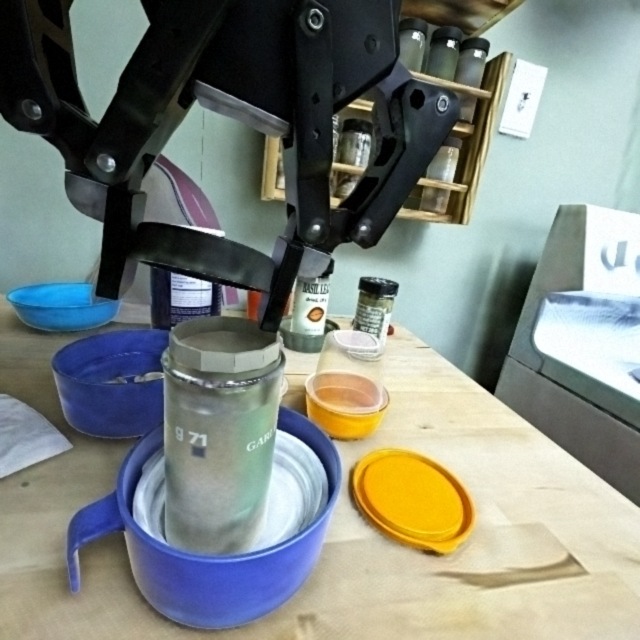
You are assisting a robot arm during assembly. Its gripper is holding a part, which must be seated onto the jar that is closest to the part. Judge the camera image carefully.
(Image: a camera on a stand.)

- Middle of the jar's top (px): (228, 332)
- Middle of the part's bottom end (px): (203, 277)
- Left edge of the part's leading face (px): (131, 259)
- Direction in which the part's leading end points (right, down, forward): [-0.22, 0.97, -0.01]
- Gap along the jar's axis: 0.022 m
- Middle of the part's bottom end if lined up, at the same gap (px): (230, 279)
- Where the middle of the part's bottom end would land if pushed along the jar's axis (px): (202, 332)

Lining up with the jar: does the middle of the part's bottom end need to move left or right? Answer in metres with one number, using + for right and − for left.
0.010

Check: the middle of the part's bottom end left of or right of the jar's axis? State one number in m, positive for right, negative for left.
-0.010

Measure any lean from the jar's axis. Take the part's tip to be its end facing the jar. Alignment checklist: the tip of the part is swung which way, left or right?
left

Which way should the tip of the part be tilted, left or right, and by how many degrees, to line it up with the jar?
Right, 10 degrees

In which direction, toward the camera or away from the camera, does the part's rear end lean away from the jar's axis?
Away
